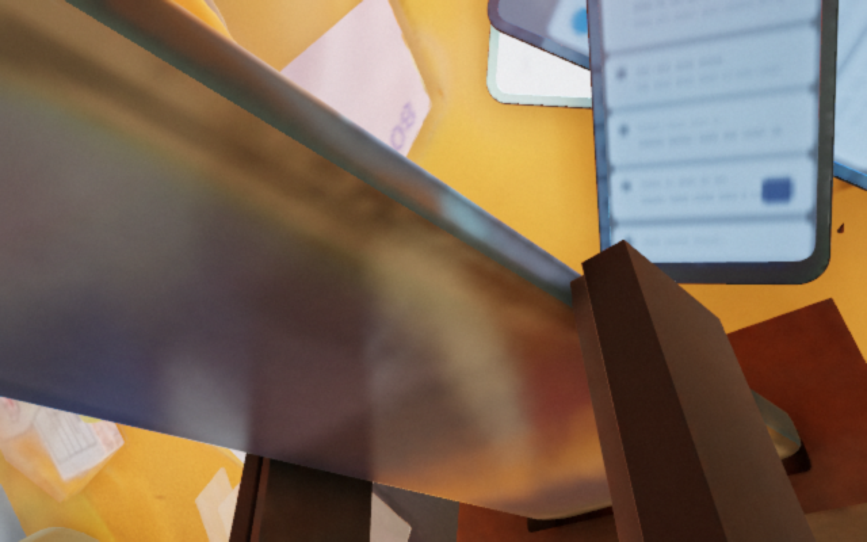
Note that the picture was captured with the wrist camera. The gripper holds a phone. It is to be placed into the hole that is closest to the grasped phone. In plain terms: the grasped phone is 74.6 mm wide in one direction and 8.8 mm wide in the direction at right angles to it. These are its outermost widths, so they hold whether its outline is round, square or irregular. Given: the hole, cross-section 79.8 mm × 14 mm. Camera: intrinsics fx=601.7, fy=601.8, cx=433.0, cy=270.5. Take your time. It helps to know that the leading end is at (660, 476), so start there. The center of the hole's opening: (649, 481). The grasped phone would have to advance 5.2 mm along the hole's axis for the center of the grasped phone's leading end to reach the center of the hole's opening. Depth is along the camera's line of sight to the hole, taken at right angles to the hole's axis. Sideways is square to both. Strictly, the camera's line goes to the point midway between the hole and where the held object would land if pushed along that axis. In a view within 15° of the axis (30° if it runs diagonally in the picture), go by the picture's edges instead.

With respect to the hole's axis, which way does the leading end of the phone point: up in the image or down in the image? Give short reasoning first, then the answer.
Leading end at (660, 476)
50 mm back along its center line: (548, 434)
If it were straight, that would be at (562, 377)
The difference has a component of 49.8 px down in the image
At about 4.51 px/mm, that's 49.8 / 4.51 = 11.0 mm
Its back end leans asin(11.0 / 50) = 13° that way, so its leading end points up in the image
Answer: Up
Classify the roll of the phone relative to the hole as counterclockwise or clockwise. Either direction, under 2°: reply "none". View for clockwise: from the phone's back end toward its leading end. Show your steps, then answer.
Across its leading end, its midline runs from (656, 460) to (665, 492)
Matched to the hole, that would run from (656, 460) to (665, 492)
So it's rolled about 0°
Answer: none
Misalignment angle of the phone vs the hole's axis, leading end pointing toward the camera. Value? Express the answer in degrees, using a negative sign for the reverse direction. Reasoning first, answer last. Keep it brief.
Leading end at (660, 476)
50 mm back along its center line: (548, 434)
If it were straight, that would be at (562, 377)
The difference has a component of 24.7 px toward the camera
At about 3.38 px/mm, that's 24.7 / 3.38 = 7.3 mm
Its back end leans asin(7.3 / 50) = 8° that way, so its leading end points away from the camera
Answer: -8
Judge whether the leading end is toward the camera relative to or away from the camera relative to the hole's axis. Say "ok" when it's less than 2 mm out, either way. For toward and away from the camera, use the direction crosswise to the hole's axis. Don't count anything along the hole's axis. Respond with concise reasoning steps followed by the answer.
Leading end at (660, 476), hole at (649, 481)
Gap along the axis ≈ 5.2 mm
Pushed straight in, it lands at (669, 484)
Its miss has a component of 16.7 px toward the camera
Scale that way ≈ 3.41 px/mm
Offset = 16.7 / 3.41 = 4.9 mm
Answer: Toward
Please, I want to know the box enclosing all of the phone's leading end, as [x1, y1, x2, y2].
[556, 422, 796, 520]
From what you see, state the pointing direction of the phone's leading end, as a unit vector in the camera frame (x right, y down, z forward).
[0.71, 0.38, 0.59]
